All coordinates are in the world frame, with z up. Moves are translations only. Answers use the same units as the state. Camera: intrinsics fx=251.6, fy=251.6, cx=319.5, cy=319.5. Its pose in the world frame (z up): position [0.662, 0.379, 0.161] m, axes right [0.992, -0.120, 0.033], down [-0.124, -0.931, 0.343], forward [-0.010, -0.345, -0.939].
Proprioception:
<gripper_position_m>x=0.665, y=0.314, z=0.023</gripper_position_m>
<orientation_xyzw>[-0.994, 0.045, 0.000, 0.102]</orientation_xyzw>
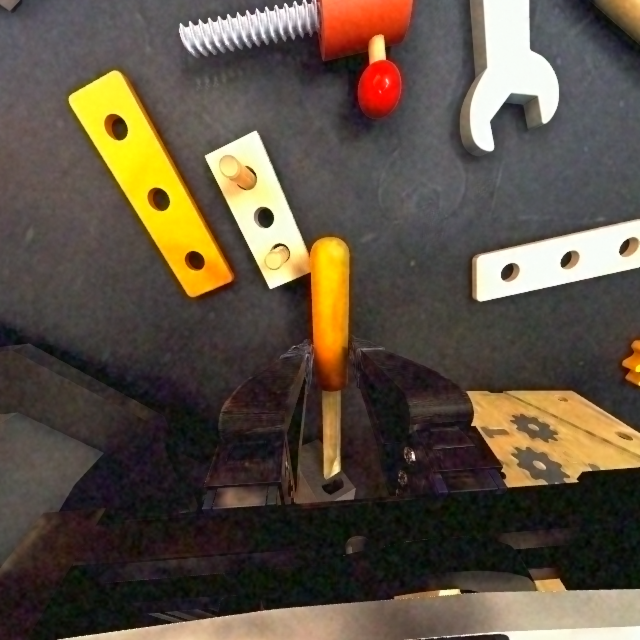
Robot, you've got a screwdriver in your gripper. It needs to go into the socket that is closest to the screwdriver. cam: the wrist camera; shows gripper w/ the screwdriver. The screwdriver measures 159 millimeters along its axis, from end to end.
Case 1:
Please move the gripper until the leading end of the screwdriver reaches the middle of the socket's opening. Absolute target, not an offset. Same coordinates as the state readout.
x=0.665, y=0.313, z=0.030
